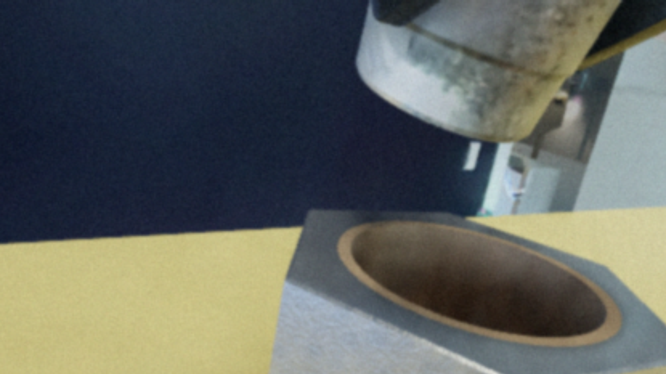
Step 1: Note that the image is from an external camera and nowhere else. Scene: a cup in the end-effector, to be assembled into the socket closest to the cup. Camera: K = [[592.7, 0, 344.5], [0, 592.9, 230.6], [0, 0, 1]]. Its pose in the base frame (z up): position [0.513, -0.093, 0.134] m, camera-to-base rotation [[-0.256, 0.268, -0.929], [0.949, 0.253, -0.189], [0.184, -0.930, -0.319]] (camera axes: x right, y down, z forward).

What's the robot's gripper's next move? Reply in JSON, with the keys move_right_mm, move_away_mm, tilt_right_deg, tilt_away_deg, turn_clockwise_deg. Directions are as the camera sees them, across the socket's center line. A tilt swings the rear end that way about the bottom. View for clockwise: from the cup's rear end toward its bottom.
{"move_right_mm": 18.5, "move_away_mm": -22.9, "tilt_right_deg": -11, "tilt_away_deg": 10, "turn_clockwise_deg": 0}
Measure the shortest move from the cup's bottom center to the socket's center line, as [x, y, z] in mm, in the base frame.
[22.3, 19.2, 0.0]
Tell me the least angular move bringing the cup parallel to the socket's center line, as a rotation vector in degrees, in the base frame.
[11, -9, 0]
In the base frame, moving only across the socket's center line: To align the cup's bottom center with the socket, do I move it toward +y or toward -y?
+y
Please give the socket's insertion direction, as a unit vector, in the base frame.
[0.00, 0.00, -1.00]
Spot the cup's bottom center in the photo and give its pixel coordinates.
[440, 99]
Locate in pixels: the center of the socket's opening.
[474, 270]
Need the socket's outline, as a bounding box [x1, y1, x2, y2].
[350, 224, 606, 336]
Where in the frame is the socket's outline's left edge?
[351, 239]
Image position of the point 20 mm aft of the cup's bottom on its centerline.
[473, 24]
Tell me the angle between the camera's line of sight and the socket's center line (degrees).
71°
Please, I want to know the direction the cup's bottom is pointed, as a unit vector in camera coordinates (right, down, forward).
[-0.32, 0.81, 0.50]
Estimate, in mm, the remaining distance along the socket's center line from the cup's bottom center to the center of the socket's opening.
35.6 mm
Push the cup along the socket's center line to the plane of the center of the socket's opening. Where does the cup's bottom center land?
[410, 226]
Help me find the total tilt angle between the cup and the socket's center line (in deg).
15°
